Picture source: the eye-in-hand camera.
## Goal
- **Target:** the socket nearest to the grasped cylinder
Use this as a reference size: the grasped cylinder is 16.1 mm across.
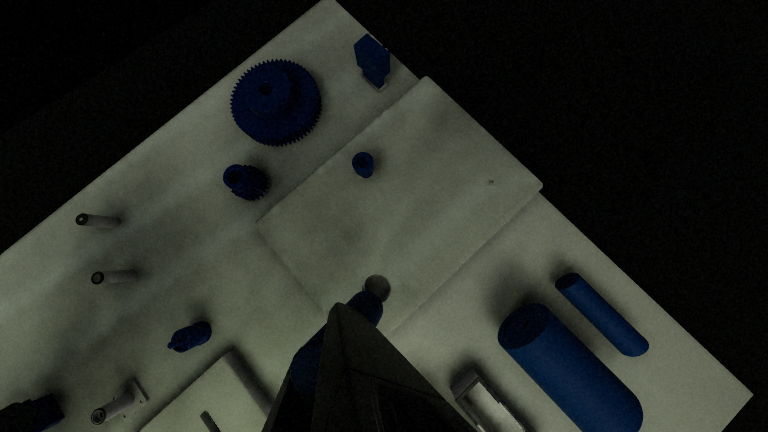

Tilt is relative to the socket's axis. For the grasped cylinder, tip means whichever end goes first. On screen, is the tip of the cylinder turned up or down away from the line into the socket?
up
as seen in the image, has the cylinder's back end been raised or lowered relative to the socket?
it's been lowered.
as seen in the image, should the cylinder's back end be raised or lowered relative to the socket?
it should be raised.
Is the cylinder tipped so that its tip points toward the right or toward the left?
Its tip points toward the right.
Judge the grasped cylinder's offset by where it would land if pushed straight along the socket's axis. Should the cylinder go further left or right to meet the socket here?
right
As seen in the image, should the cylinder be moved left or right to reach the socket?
Right
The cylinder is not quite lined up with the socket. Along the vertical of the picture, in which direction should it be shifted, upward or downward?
Upward
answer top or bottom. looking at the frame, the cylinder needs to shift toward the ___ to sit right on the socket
top
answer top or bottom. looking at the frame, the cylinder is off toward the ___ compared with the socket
bottom
